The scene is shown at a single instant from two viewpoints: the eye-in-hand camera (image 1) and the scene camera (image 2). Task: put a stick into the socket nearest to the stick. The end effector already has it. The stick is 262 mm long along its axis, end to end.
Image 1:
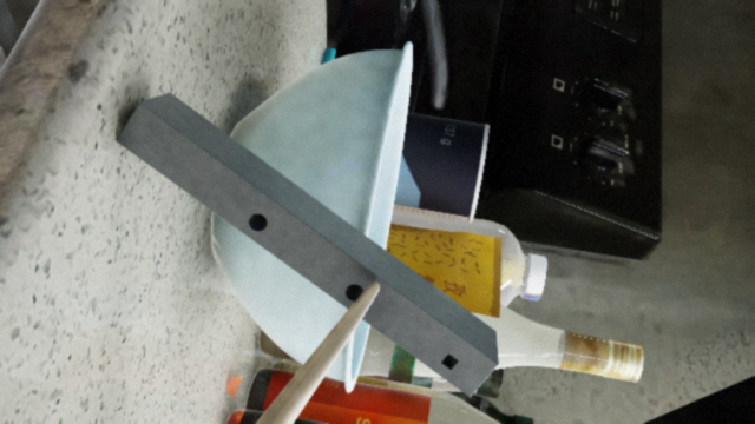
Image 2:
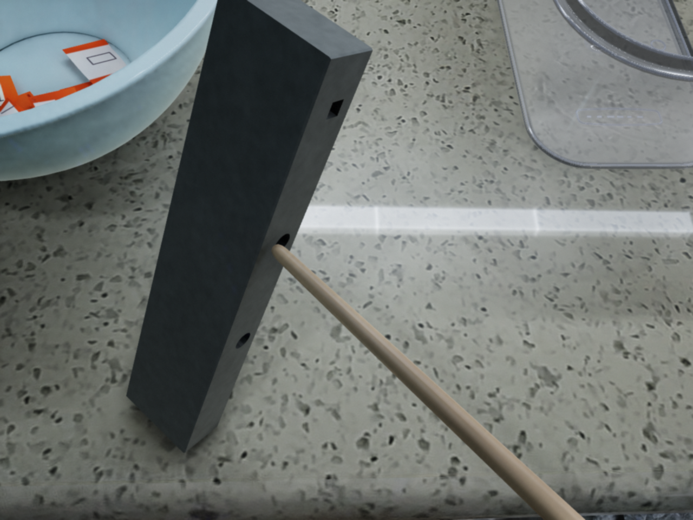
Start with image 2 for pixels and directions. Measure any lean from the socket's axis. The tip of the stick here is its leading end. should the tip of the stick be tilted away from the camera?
yes

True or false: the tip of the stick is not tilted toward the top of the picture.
False

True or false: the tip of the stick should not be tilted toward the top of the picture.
True

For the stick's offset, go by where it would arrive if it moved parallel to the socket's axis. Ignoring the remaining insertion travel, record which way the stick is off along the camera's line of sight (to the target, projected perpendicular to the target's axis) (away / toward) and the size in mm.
Toward, 8 mm
